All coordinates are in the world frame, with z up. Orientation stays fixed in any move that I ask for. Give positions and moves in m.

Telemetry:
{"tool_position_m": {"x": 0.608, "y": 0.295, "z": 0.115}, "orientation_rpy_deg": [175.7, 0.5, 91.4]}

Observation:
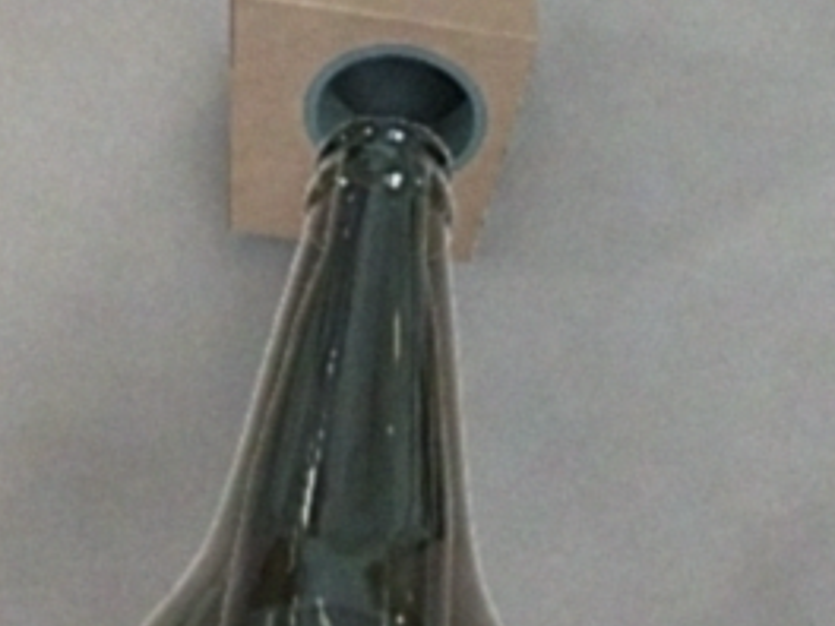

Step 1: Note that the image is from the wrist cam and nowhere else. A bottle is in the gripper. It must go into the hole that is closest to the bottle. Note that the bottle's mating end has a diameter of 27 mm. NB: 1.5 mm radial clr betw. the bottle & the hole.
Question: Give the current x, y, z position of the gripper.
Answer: {"x": 0.608, "y": 0.295, "z": 0.115}
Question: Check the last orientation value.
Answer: [175.7, 0.5, 91.4]
